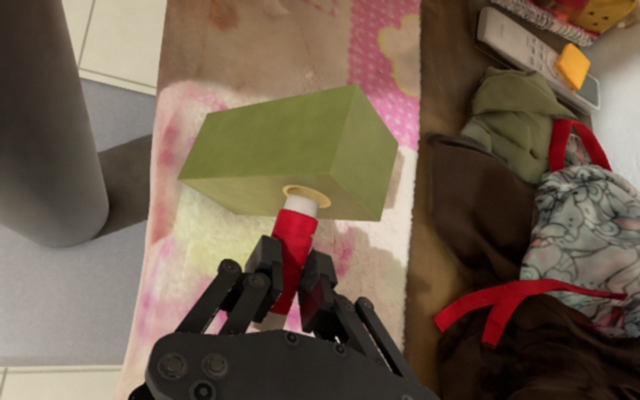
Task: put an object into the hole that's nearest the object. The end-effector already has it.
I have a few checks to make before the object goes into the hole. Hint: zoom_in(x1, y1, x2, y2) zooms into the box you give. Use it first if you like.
zoom_in(220, 140, 400, 320)
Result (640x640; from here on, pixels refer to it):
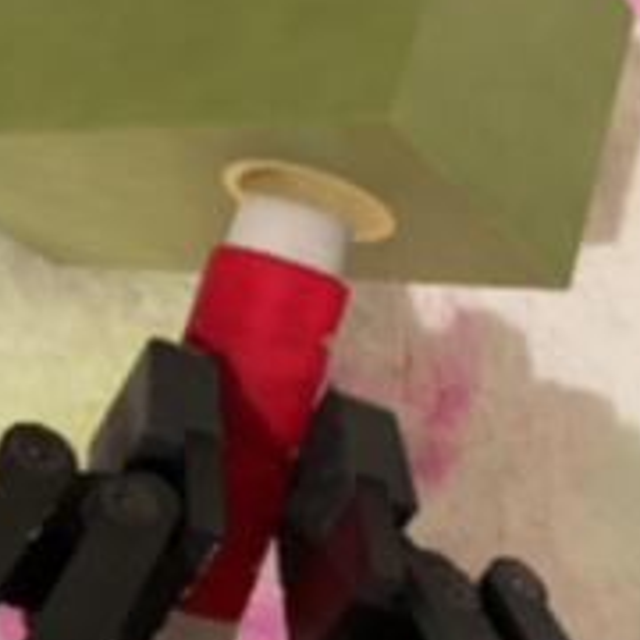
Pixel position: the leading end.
(298, 212)
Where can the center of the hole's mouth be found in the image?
(308, 202)
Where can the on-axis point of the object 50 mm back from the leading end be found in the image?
(172, 606)
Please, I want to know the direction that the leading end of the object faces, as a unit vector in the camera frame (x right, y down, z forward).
[0.29, -0.94, 0.16]
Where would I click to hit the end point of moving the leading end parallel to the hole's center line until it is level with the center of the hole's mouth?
(303, 196)
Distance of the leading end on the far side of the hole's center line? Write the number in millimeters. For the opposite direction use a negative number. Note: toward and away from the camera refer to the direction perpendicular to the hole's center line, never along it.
-2
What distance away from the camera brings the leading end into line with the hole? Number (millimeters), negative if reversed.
2
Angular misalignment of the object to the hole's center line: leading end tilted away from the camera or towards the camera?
towards
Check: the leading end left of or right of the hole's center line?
left
